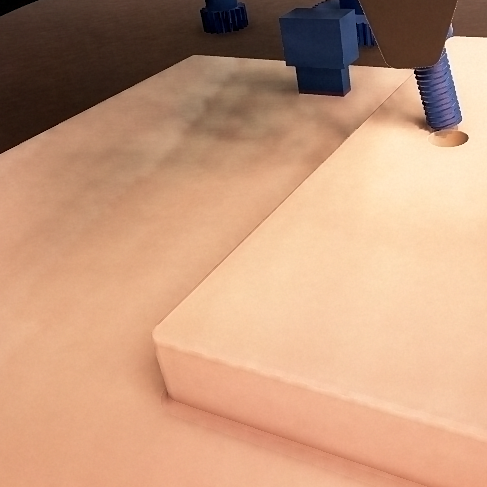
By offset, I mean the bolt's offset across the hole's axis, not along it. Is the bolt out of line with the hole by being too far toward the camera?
No
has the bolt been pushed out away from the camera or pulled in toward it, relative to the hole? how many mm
pushed out away from the camera, 5.0 mm
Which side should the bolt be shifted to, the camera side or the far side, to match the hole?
The camera side, 5.0 mm.
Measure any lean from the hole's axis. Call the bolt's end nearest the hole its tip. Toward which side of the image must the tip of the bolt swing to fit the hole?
Left
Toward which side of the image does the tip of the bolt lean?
Right
